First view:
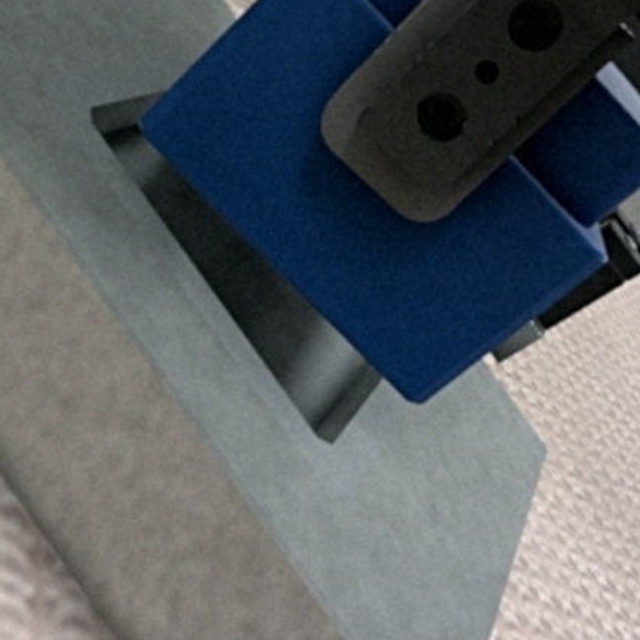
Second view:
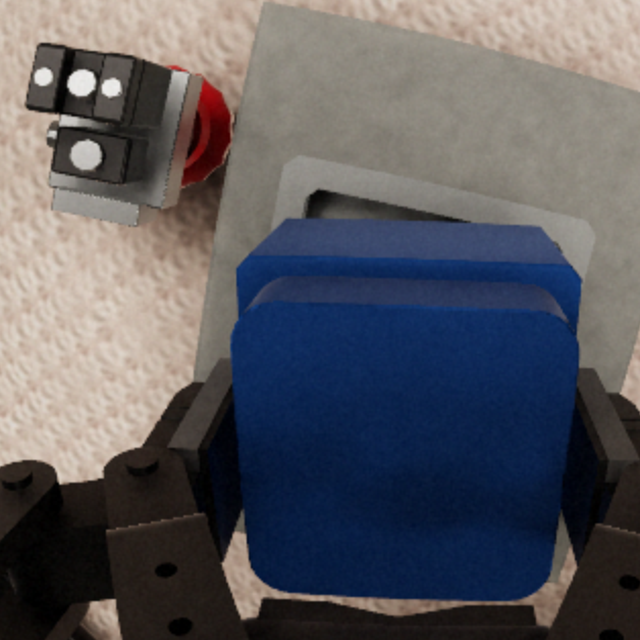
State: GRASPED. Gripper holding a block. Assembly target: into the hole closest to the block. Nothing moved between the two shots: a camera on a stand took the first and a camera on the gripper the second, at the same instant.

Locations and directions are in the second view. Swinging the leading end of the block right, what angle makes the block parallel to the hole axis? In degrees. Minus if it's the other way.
-4.8
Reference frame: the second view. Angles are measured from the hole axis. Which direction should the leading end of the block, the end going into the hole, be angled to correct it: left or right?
left
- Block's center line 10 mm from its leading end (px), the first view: [350, 174]
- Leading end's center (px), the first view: [308, 211]
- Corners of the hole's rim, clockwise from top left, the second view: [307, 186], [566, 244], [500, 487], [261, 443]
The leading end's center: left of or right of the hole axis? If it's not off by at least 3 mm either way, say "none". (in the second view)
none
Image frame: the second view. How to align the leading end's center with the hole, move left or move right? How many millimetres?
Right, 0.4 mm
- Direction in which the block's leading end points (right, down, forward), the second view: [0.00, -0.35, 0.94]
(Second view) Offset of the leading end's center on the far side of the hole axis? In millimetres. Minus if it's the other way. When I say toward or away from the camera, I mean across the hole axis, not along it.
-0.4
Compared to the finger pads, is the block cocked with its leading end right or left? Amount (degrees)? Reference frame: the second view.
Right, 0.8°
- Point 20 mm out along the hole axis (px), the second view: [414, 372]
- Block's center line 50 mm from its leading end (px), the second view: [401, 462]
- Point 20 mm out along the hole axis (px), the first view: [363, 170]
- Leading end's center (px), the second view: [409, 354]
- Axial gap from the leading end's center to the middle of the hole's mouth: 7.3 mm
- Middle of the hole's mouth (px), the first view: [276, 234]
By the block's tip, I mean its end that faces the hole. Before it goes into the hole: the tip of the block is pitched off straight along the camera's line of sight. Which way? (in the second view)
Toward the lens
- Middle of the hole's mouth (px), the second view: [409, 346]
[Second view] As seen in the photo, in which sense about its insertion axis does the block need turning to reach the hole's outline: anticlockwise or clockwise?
clockwise
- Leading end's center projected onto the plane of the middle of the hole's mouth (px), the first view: [278, 234]
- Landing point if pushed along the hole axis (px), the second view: [407, 345]
